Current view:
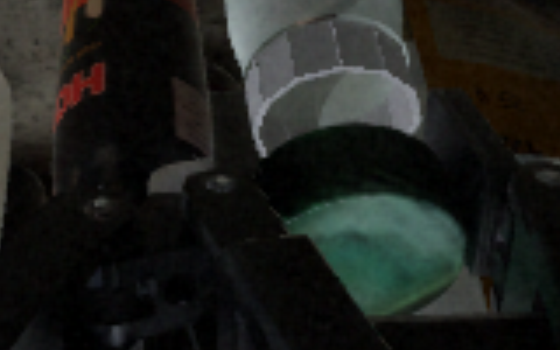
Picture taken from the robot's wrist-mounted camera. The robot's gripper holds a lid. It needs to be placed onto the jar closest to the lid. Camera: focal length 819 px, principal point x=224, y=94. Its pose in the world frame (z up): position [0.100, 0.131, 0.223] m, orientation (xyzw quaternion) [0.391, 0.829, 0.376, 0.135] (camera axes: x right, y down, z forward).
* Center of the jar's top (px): x=336, y=125
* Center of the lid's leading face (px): x=343, y=198
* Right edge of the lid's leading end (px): x=448, y=177
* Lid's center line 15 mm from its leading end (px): x=356, y=258
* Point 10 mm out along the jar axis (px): x=344, y=162
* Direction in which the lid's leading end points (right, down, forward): [-0.05, -0.65, 0.76]
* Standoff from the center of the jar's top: 17.3 mm
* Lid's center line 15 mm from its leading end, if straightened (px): x=357, y=263
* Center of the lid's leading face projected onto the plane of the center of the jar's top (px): x=329, y=132
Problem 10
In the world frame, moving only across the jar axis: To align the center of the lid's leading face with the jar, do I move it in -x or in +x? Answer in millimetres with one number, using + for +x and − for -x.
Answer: -2.4
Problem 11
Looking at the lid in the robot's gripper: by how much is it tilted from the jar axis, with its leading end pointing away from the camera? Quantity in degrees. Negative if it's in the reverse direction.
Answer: +7
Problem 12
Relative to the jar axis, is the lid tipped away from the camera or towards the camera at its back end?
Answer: Towards
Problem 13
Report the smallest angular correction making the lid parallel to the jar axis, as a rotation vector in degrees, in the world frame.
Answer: [-5, 4, 0]
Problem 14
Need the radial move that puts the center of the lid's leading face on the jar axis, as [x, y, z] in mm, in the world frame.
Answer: [-2.4, -0.3, 0.0]
